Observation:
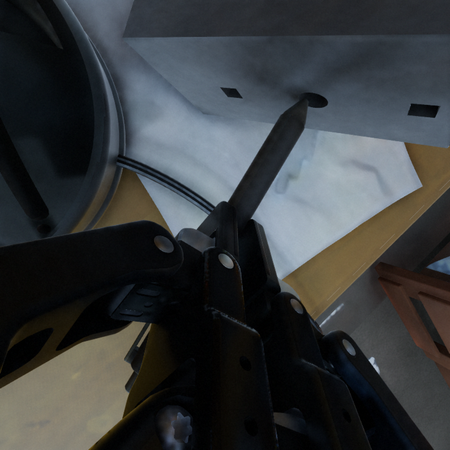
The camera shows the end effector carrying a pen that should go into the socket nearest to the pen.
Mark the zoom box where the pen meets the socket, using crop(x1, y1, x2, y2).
crop(210, 60, 380, 230)
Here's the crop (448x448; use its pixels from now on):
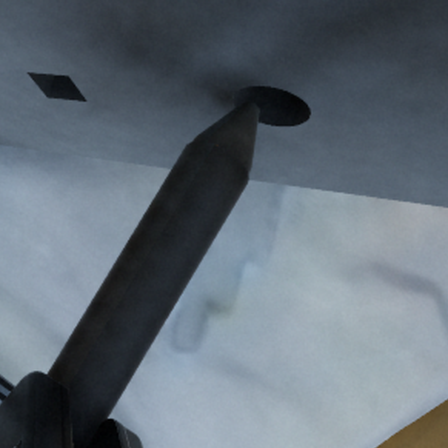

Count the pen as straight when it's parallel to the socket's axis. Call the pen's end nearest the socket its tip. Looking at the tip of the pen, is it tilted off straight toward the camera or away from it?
Away

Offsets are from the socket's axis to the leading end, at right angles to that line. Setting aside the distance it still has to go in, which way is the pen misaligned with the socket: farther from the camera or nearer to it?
Nearer

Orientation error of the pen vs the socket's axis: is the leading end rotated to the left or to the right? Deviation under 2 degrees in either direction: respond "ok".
right

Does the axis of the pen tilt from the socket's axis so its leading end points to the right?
yes
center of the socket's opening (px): (271, 107)
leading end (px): (252, 105)
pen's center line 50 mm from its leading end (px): (100, 357)
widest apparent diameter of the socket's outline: 80 px
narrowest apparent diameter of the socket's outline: 38 px
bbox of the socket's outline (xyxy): [232, 85, 311, 126]
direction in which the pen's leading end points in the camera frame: [0.52, -0.85, 0.08]
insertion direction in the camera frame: [0.31, -0.95, -0.02]
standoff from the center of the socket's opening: 1.2 mm
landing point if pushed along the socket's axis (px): (254, 98)
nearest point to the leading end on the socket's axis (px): (268, 114)
